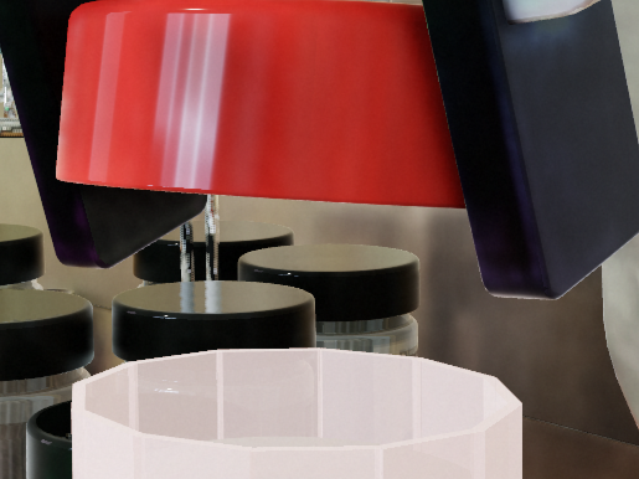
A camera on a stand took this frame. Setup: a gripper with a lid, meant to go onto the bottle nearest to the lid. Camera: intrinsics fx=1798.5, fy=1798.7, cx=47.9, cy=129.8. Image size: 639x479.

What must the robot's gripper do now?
Tilt the lid's upper end 4 deg to the left and 5 deg nearer to the camera, pivoting on its lower end. Shift the lid 1.9 mm to the left and 3.4 mm nearer to the camera. Then push it straight on.
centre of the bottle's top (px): (289, 393)
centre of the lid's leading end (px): (306, 194)
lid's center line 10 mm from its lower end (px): (311, 102)
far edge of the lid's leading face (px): (303, 188)

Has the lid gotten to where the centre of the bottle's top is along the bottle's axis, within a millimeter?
no
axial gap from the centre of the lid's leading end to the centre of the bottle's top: 21.2 mm
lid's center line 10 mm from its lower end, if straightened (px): (305, 102)
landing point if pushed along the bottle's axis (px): (307, 386)
